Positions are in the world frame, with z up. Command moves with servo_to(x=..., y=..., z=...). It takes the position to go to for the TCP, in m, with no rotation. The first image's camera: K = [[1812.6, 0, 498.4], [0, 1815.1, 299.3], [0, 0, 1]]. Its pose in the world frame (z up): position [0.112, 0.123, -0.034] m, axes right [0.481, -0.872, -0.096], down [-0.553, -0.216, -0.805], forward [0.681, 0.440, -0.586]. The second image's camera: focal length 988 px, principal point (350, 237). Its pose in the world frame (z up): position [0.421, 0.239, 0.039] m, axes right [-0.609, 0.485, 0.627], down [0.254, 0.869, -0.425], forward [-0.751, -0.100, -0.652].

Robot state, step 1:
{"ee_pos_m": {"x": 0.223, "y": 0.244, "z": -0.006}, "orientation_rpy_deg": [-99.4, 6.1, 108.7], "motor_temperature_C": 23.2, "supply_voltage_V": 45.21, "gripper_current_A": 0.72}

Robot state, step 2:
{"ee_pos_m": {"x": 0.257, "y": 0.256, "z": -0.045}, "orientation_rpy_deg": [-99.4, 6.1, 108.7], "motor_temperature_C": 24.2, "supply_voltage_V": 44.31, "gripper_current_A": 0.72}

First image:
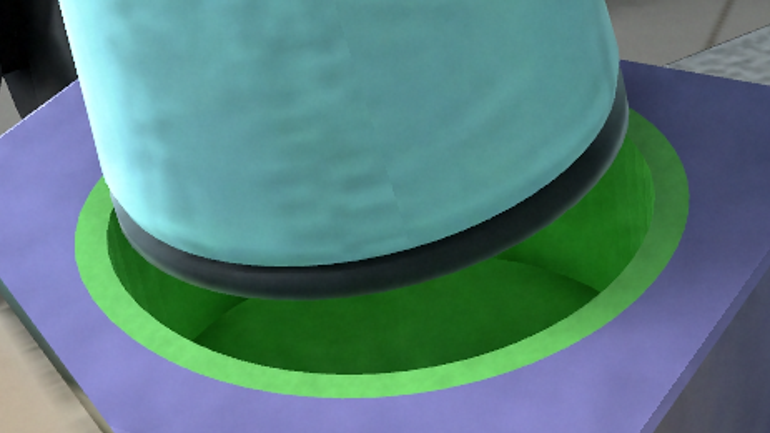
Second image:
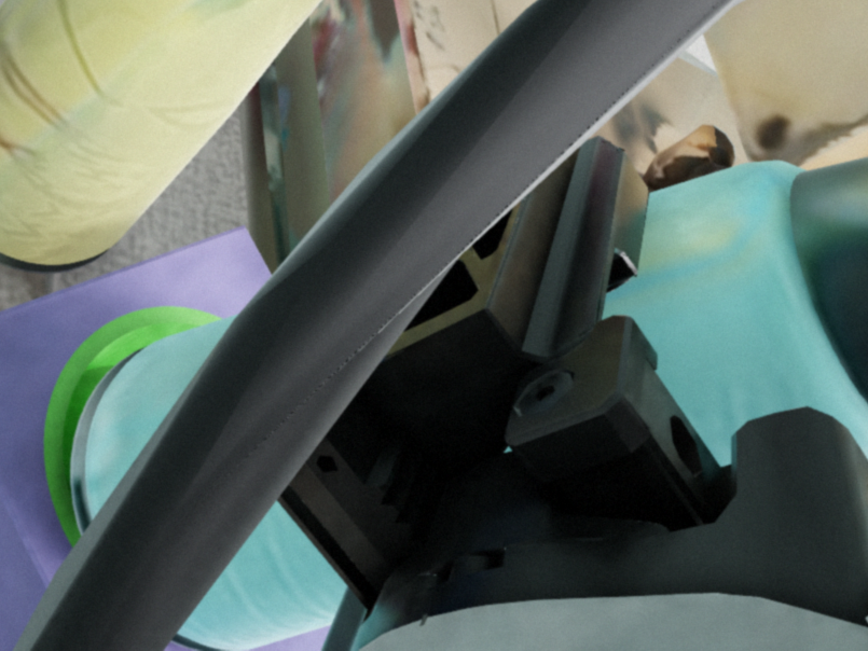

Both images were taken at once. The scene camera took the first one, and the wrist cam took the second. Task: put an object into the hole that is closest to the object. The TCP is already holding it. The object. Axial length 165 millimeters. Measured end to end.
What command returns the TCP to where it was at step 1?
servo_to(x=0.223, y=0.244, z=-0.006)
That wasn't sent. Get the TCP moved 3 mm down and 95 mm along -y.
servo_to(x=0.257, y=0.161, z=-0.048)
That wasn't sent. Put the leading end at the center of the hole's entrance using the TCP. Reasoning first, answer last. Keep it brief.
Now at {"x": 0.257, "y": 0.256, "z": -0.045}
Move by {"x": -0.006, "y": -0.005, "z": -0.004}
x: 0.257 - 0.006 = 0.251
y: 0.256 - 0.005 = 0.251
z: -0.045 - 0.004 = -0.049
=> servo_to(x=0.251, y=0.251, z=-0.049)
